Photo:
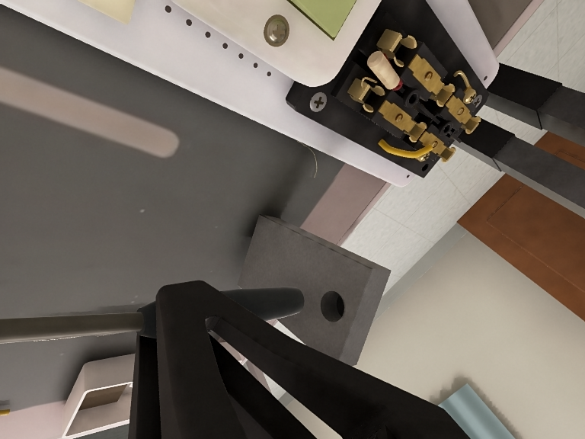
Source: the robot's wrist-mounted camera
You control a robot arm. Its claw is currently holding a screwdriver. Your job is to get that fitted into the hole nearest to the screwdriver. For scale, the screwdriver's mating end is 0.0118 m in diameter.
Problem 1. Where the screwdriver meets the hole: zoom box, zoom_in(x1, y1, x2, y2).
zoom_in(200, 190, 380, 370)
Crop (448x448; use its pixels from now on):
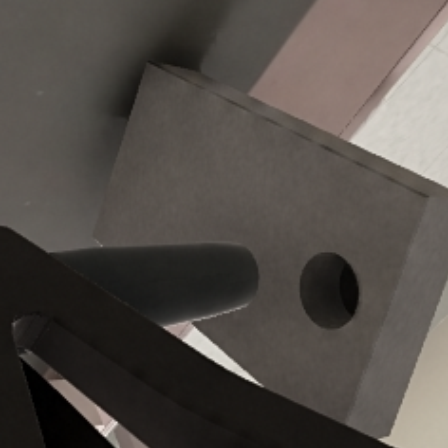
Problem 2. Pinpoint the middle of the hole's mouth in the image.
[328, 290]
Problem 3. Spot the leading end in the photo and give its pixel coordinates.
[242, 274]
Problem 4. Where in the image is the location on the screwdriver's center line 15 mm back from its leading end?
[179, 282]
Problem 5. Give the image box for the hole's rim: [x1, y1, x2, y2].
[299, 251, 359, 329]
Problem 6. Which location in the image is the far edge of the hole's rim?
[299, 291]
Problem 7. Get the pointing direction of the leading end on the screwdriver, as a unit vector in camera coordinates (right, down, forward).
[0.66, 0.12, 0.74]
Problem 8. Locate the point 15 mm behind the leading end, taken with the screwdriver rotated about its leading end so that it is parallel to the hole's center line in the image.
[175, 276]
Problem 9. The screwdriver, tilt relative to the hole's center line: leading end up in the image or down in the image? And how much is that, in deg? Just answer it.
3 degrees up
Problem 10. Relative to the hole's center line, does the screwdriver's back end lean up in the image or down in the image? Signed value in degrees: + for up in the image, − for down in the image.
-3
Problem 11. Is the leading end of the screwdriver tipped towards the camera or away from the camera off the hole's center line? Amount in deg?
3 degrees away
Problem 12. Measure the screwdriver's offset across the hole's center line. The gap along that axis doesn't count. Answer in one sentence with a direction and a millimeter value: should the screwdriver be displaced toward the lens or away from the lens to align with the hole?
It should be displaced 1.9 mm toward the lens.
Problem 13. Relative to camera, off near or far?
Far
